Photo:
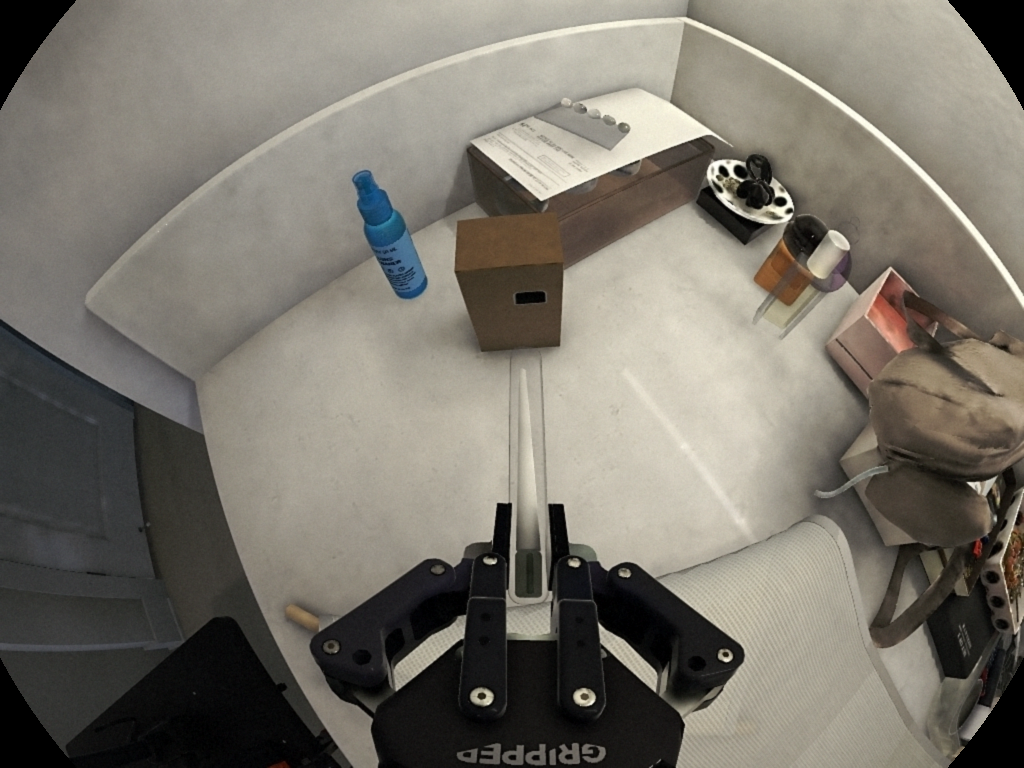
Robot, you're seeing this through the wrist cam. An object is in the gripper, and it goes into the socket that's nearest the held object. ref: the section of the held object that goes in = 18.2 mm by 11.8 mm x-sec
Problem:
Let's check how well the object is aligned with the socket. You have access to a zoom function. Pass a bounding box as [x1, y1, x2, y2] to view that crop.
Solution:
[390, 240, 660, 510]
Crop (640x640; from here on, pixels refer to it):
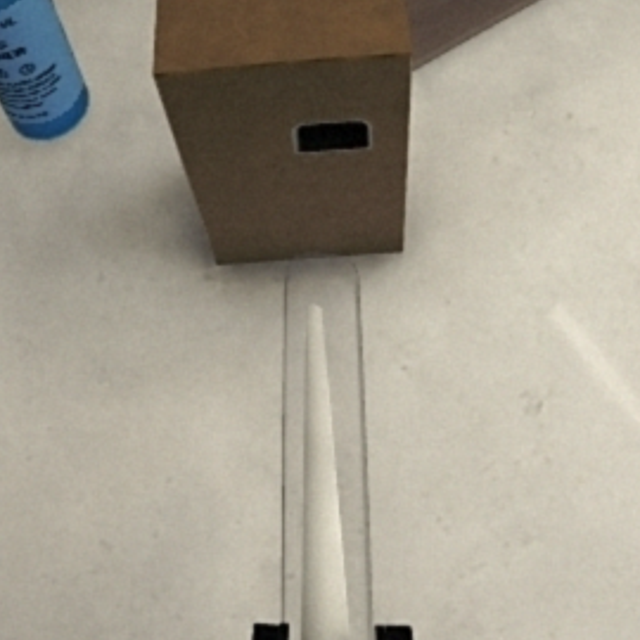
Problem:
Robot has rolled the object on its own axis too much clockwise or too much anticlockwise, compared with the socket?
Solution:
clockwise
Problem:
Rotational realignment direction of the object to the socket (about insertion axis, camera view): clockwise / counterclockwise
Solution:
counterclockwise
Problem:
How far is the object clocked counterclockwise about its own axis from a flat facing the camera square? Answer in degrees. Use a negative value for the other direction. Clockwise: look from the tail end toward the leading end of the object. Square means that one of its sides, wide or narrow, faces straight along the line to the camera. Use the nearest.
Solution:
-7
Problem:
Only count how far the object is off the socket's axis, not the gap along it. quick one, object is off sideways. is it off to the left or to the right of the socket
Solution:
to the left
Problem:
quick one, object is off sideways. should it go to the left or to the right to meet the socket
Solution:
to the right
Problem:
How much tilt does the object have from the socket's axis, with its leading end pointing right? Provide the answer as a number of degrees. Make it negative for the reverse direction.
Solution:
+1
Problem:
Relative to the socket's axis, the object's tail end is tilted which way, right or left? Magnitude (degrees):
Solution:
1 degree left
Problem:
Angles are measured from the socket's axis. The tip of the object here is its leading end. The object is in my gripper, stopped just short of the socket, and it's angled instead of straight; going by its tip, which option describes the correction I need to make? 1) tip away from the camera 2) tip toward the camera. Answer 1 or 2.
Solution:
2
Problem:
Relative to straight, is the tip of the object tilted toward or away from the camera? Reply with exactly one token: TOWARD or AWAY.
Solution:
AWAY
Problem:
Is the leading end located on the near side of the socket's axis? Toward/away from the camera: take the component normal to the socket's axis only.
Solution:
no
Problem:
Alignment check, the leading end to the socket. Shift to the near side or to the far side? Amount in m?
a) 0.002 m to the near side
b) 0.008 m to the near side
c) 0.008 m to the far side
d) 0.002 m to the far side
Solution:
b
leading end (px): (320, 262)
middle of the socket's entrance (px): (332, 136)
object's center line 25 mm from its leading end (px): (322, 346)
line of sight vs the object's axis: 52 degrees
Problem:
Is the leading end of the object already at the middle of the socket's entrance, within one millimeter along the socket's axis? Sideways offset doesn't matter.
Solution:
no
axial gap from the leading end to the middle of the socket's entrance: 0.032 m
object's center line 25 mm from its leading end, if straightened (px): (325, 355)
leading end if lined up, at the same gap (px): (340, 246)
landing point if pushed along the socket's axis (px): (313, 155)
